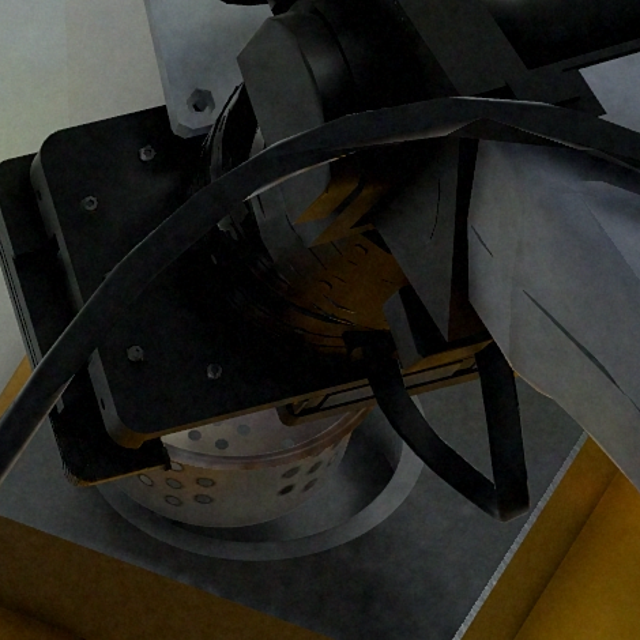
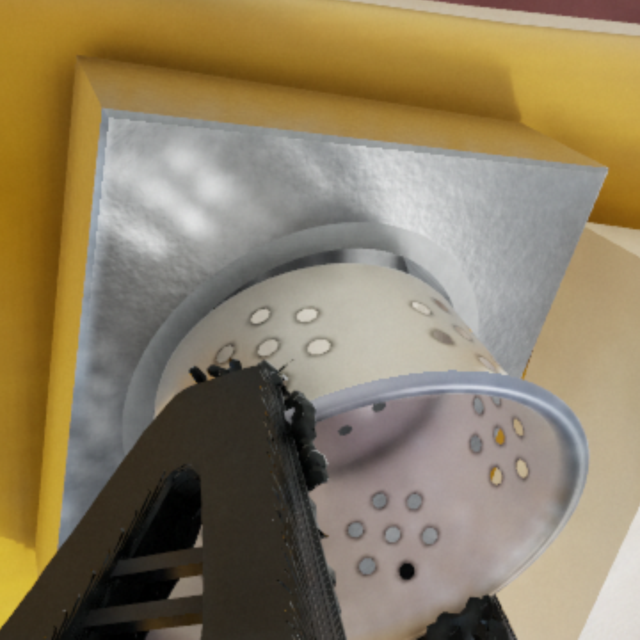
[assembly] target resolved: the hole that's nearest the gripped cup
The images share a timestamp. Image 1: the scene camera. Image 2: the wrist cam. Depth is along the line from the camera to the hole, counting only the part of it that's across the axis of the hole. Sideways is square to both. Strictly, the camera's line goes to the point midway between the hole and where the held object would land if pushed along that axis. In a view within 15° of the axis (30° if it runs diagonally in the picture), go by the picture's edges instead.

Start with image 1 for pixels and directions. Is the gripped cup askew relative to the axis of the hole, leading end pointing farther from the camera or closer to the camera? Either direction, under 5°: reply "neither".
Farther

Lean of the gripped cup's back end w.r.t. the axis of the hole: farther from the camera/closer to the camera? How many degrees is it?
Closer, 10°

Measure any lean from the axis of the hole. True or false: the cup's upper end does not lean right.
false

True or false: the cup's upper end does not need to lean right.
true

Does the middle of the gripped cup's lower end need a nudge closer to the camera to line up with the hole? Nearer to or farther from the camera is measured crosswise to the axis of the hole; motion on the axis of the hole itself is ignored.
No
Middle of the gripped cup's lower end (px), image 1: (216, 422)
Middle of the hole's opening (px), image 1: (254, 434)
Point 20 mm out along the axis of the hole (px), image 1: (254, 371)
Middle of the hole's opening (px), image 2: (319, 393)
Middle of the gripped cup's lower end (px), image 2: (315, 382)
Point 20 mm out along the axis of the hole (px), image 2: (362, 460)
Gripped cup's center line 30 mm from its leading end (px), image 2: (361, 517)
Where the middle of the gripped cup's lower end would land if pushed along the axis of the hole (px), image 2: (305, 366)
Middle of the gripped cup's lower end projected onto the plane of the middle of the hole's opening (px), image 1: (216, 438)
